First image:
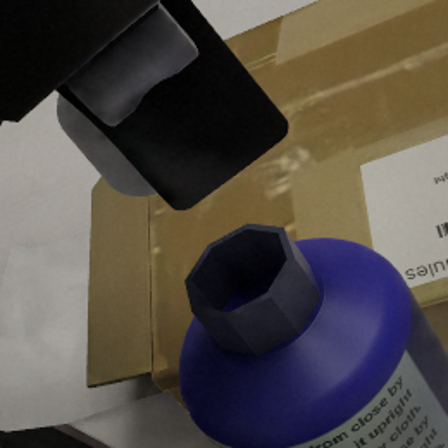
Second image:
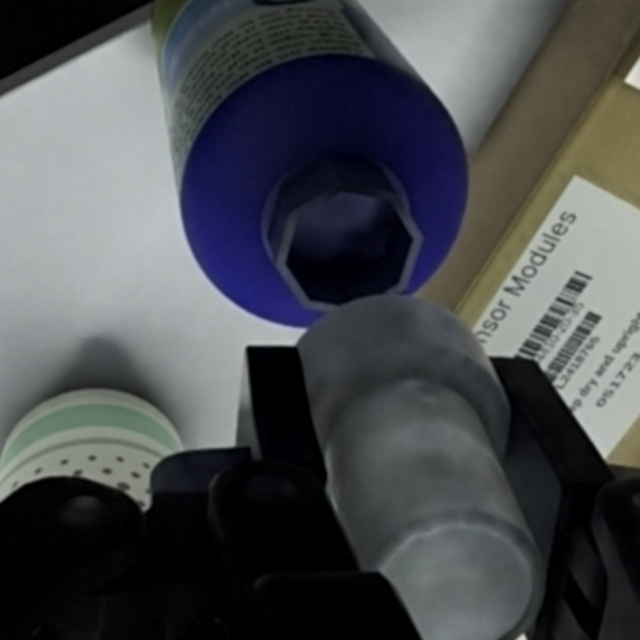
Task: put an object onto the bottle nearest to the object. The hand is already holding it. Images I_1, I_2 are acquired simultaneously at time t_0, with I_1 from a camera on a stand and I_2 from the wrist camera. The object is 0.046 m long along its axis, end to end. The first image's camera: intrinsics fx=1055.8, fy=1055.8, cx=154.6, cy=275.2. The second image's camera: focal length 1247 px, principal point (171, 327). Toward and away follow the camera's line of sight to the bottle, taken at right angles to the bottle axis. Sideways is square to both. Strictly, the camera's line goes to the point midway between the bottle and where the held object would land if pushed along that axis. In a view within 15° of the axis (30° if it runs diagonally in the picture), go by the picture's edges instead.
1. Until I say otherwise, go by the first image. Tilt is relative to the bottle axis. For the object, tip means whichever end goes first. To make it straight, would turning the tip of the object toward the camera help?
Yes

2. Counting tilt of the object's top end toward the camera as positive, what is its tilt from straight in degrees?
3°

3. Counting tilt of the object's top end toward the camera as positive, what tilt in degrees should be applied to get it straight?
-3°

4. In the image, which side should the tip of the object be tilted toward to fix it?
Left

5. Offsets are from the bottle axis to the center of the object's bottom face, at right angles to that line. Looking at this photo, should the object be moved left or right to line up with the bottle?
It should be moved left.

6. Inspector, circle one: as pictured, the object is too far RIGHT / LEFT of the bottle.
Right

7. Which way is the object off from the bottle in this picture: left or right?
right
